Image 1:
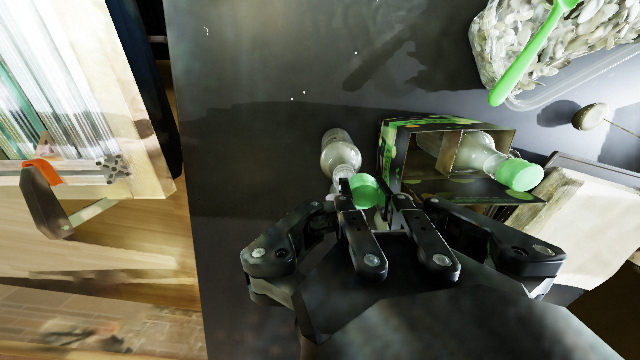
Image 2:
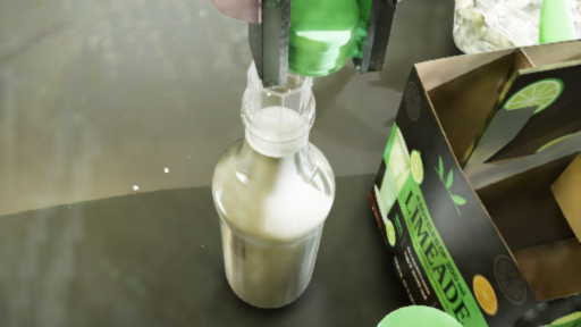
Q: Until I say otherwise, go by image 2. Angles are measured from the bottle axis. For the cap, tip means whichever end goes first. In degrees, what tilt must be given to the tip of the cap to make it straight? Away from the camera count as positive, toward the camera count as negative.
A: -7°
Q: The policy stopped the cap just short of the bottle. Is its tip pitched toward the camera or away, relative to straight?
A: Its tip is pitched away from the camera.
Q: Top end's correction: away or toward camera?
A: away
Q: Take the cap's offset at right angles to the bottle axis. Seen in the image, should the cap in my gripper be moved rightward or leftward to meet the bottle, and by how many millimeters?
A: Leftward, 8.5 mm
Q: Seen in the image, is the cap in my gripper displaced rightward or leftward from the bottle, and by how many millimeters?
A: Rightward, 8.5 mm
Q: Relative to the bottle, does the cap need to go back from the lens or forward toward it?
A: Forward toward the lens, 8.2 mm.
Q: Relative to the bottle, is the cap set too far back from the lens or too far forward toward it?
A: Too far back from the lens, 8.2 mm.
